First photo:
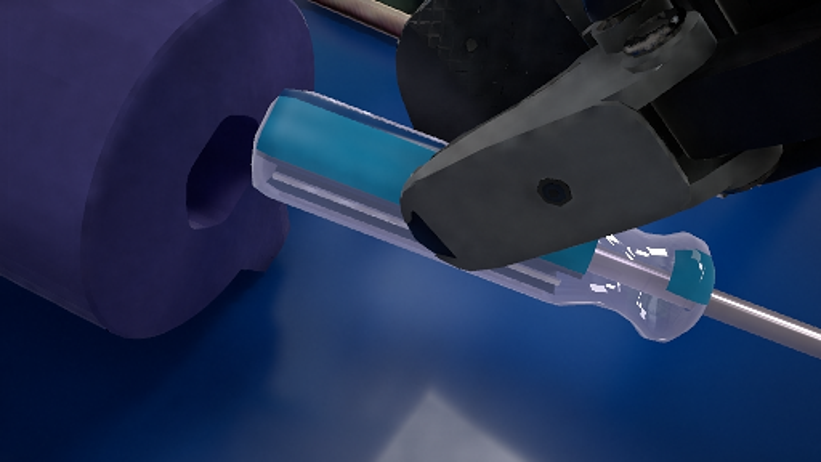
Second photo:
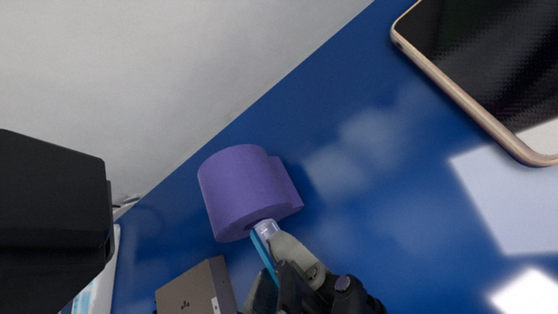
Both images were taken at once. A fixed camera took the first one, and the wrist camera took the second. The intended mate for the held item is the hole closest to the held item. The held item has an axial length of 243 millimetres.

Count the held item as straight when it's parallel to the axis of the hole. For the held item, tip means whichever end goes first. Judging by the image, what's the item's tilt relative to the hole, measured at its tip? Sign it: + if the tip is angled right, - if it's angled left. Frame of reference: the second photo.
-8°
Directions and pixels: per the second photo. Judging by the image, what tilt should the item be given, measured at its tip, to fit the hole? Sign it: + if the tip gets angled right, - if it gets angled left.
8°
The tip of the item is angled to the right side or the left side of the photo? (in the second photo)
It is angled to the left side.
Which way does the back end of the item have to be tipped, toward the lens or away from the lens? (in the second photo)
Away from the lens
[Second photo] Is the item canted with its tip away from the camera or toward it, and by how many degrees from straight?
Tip away from the camera, 3°
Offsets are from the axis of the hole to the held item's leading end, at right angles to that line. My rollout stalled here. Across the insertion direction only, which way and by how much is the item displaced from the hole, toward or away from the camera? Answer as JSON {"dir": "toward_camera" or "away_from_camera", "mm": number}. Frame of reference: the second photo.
{"dir": "toward_camera", "mm": 9.8}
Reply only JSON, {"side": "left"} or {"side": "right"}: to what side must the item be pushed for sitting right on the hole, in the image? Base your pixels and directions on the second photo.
{"side": "left"}
